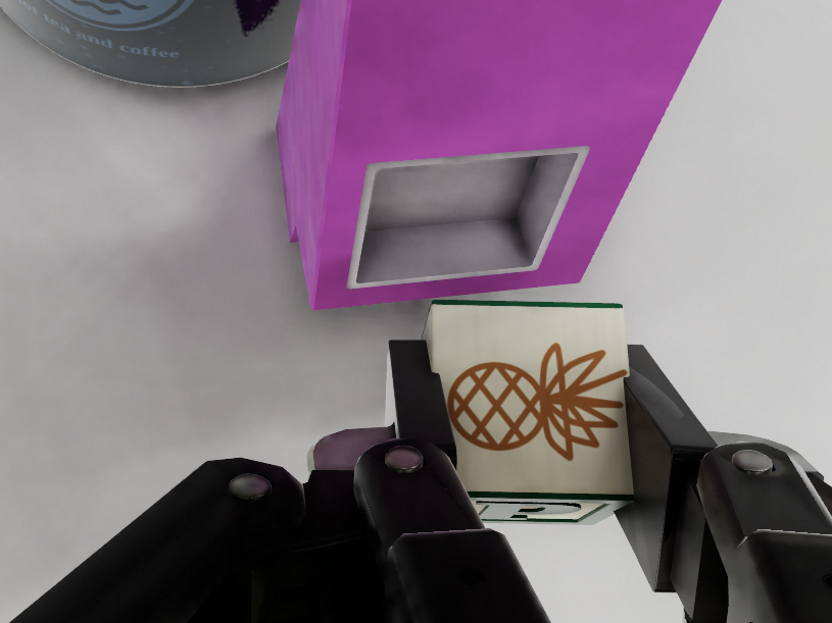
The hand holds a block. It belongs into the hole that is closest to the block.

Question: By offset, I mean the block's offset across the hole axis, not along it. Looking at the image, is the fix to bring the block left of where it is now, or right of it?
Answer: The fix is to bring it left.
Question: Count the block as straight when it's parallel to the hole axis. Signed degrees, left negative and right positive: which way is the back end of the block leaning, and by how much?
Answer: -13°
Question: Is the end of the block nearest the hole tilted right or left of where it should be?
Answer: right
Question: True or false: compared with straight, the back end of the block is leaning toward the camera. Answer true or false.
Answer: false
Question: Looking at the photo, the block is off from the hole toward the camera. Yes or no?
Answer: No
